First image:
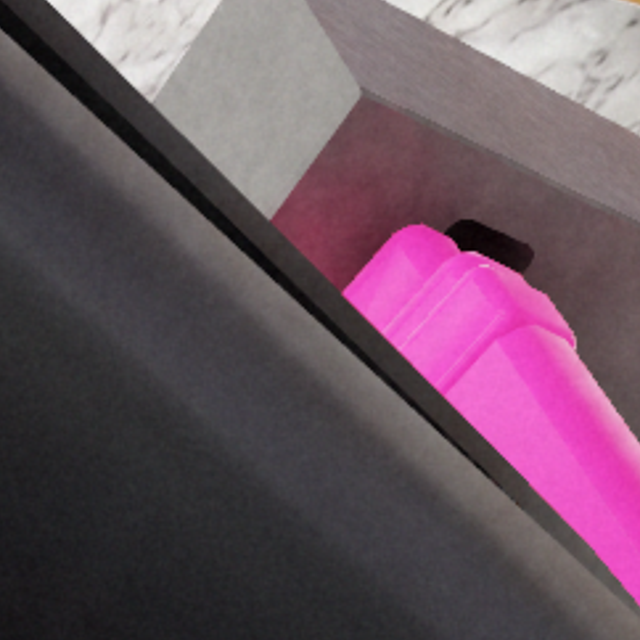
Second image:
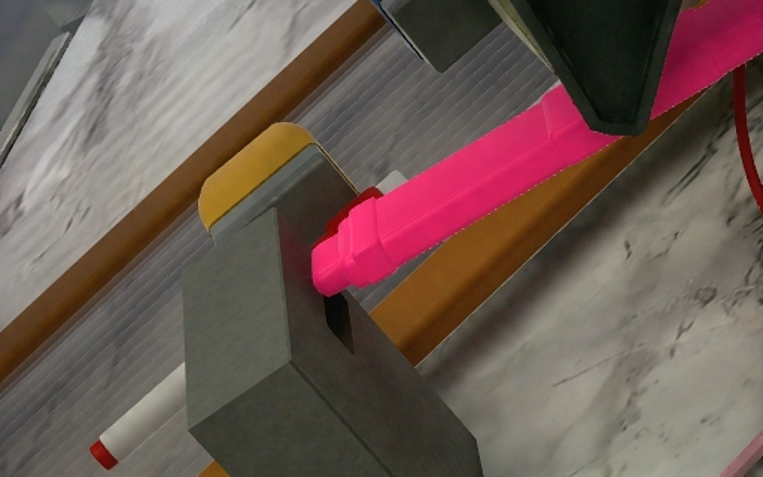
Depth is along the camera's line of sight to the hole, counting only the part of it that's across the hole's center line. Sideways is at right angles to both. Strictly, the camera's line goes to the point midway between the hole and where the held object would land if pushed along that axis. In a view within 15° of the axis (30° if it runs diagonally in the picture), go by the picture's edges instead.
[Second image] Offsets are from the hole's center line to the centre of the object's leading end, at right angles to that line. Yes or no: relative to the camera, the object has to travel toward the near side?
No

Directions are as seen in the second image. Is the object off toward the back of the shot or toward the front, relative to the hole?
Toward the front

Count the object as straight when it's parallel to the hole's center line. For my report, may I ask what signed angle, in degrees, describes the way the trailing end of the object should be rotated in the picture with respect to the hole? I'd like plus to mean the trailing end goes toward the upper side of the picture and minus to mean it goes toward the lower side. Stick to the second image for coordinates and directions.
+4°

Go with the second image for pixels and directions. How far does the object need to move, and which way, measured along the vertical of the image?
9.9 mm toward the bottom
